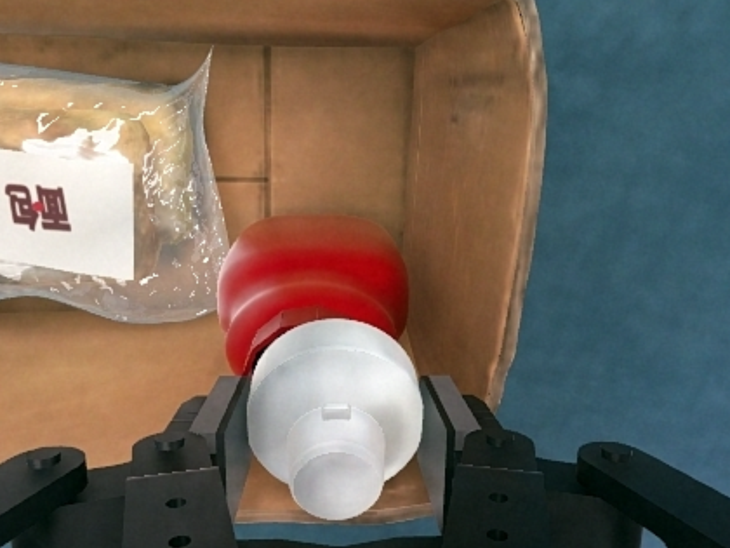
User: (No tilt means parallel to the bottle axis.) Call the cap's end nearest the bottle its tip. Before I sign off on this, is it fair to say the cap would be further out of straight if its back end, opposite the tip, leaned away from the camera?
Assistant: Yes

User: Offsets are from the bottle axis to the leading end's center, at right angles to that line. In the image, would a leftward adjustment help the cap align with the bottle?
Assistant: Yes

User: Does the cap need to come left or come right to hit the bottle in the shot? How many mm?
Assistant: Left, 6 mm

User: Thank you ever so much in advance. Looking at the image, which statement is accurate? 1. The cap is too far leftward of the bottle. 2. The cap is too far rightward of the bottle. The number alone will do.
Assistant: 2
